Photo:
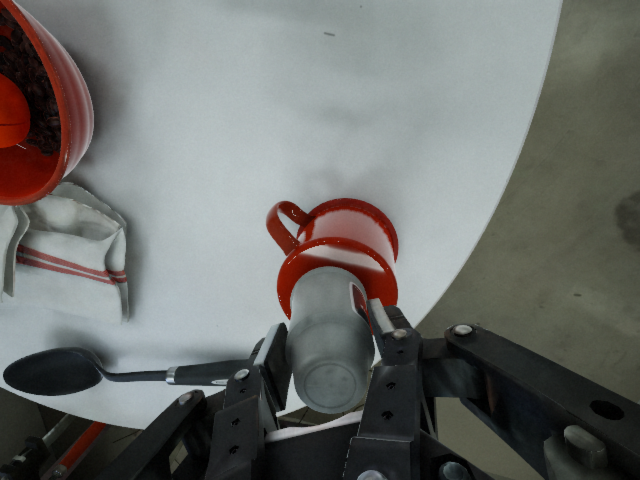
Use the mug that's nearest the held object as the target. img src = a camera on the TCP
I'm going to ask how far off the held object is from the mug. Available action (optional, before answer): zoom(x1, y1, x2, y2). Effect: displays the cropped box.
zoom(170, 170, 440, 440)
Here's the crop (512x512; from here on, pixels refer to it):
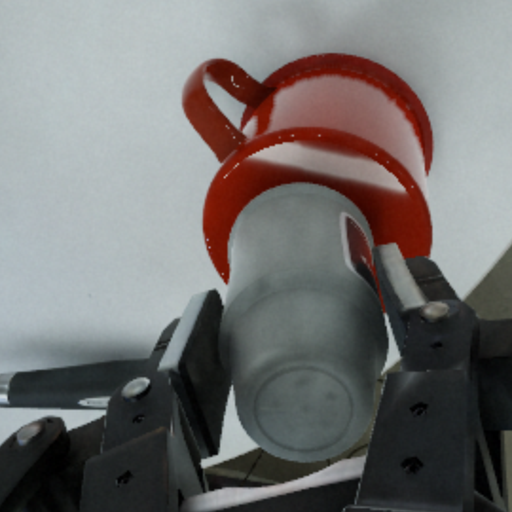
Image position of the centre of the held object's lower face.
[300, 248]
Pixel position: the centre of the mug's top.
[311, 240]
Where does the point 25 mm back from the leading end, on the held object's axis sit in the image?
[301, 289]
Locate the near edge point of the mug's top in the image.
[335, 138]
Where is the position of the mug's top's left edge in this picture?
[201, 213]
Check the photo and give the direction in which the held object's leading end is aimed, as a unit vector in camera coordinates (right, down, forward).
[0.03, -0.24, 0.97]
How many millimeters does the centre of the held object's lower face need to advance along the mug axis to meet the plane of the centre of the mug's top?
11.0 mm
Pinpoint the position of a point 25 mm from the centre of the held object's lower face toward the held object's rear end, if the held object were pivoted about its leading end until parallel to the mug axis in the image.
[288, 300]
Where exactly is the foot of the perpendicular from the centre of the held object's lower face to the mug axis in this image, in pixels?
[307, 259]
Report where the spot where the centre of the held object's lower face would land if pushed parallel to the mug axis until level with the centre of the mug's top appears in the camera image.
[305, 230]
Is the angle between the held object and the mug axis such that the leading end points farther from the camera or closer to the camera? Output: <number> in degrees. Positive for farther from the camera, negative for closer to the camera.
10
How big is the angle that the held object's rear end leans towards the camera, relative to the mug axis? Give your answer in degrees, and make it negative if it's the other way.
10
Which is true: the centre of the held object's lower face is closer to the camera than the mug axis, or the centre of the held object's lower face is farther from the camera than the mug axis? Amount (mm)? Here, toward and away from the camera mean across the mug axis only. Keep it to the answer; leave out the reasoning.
3.5 mm closer
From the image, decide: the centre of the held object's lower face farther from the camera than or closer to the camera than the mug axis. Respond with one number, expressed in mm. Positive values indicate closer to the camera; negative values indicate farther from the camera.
3.5
